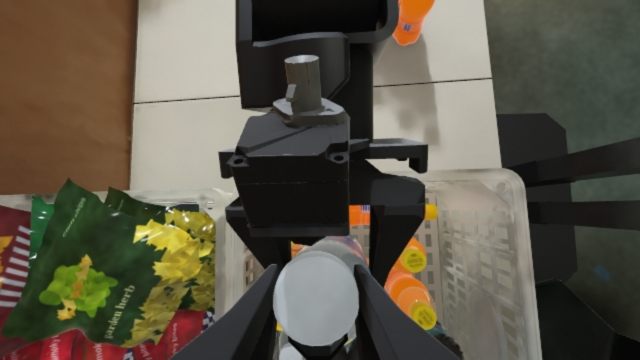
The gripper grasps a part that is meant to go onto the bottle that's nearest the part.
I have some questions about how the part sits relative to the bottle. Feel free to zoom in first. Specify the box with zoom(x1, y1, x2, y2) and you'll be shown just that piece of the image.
zoom(180, 110, 430, 360)
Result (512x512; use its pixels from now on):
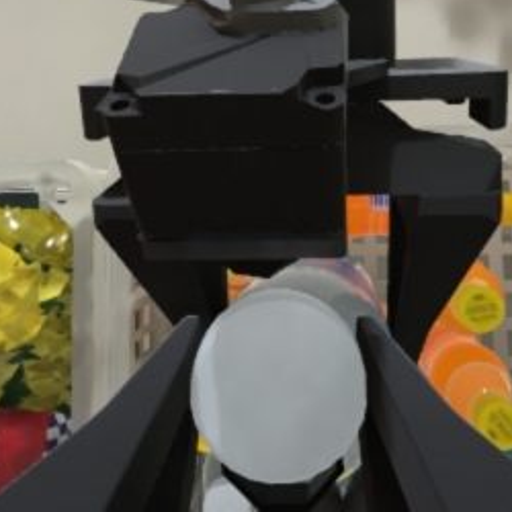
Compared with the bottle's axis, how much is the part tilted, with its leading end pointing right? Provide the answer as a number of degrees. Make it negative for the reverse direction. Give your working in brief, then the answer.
Leading end at (279, 369)
10 mm back along its center line: (278, 388)
If it were straight, that would be at (273, 387)
The difference has a component of 5.7 px right
At about 6.0 px/mm, that's 5.7 / 6.0 = 1.0 mm
Its tail end leans asin(1.0 / 10) = 6° that way, so its leading end points left
Answer: -6
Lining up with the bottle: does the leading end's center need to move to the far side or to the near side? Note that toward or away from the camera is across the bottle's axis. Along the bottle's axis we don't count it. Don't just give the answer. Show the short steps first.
Leading end at (279, 369), bottle at (280, 446)
Gap along the axis ≈ 3.9 mm
Pushed straight on, it lands at (281, 363)
Its miss has a component of 78.9 px to the near side
Scale that way ≈ 5.4 px/mm
Offset = 78.9 / 5.4 = 14.6 mm
Answer: far side
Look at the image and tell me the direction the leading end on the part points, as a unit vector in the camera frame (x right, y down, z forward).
[-0.01, 0.09, 1.00]
